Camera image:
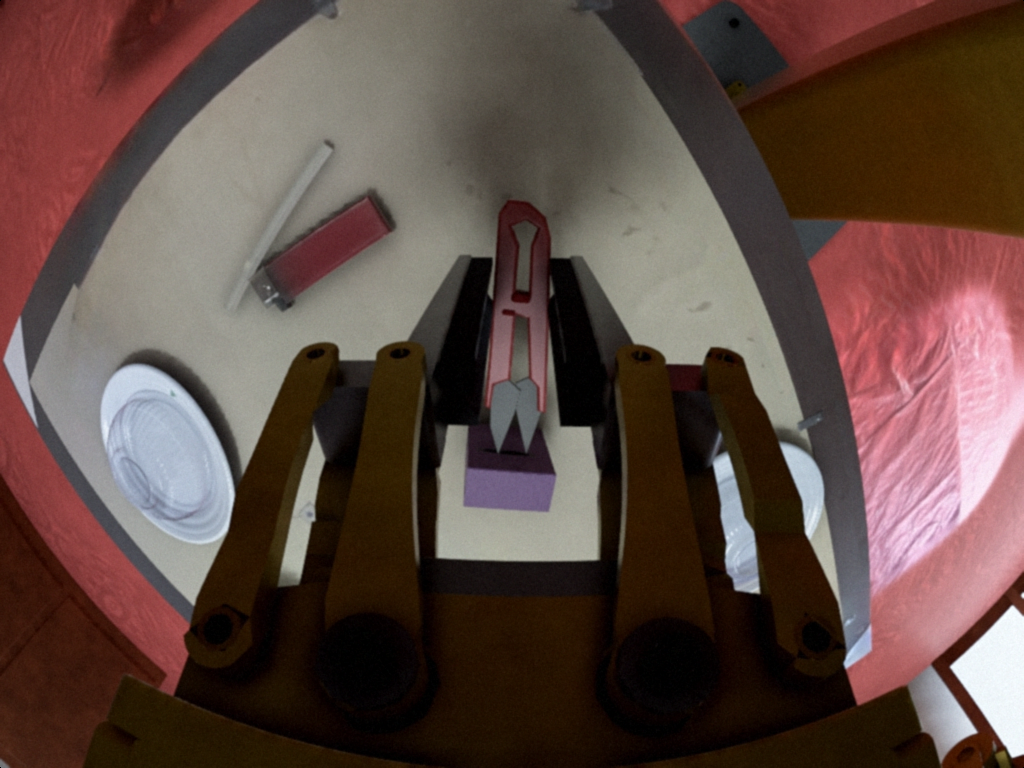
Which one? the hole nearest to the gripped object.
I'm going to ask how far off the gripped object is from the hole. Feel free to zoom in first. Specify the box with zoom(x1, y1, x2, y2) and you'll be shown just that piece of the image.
zoom(410, 280, 630, 500)
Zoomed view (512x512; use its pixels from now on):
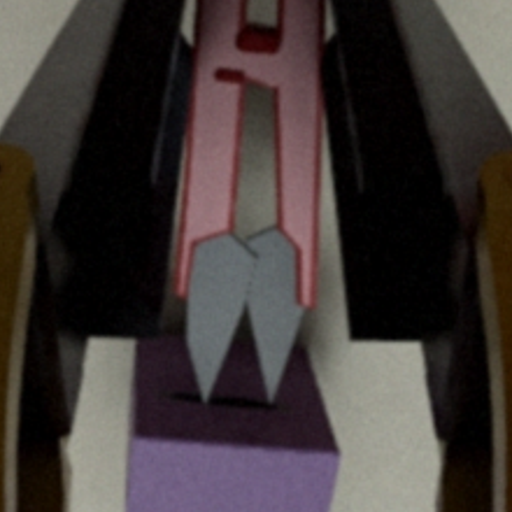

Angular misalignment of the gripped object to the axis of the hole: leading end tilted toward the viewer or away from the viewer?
Away

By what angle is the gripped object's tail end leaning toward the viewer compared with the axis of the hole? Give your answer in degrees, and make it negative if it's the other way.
9
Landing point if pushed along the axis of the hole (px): [234, 425]
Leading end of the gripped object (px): [237, 404]

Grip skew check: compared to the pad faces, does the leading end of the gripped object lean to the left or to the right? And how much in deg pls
Left, 3°

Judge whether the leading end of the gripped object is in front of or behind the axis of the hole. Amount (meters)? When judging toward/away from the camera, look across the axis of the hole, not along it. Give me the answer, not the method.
In front, 0.009 m
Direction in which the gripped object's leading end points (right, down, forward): [-0.05, 0.89, 0.46]
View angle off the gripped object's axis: 53°

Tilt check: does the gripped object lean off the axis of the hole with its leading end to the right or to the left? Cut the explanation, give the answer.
Right
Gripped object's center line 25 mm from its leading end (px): [244, 288]
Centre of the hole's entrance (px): [224, 401]
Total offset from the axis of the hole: 0.009 m
